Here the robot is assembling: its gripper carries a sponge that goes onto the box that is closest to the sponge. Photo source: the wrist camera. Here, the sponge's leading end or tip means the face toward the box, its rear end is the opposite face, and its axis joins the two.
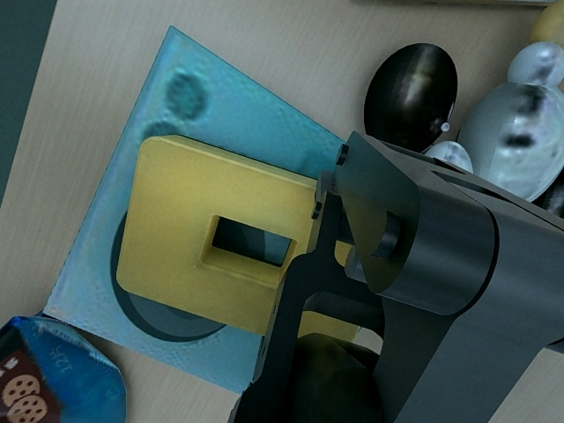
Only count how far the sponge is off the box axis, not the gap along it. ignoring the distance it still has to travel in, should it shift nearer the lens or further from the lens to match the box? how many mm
further from the lens, 17.9 mm
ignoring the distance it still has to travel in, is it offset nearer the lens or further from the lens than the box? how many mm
nearer the lens, 17.9 mm
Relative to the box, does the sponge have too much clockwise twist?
No.
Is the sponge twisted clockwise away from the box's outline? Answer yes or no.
No
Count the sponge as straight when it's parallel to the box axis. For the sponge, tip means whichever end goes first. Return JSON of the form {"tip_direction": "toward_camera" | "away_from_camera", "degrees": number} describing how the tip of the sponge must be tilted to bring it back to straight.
{"tip_direction": "toward_camera", "degrees": 3}
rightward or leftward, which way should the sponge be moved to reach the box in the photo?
leftward
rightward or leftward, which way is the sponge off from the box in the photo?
rightward
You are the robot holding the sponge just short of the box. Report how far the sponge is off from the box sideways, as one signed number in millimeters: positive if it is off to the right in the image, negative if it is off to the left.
+6.1 mm
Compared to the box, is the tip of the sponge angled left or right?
Right.
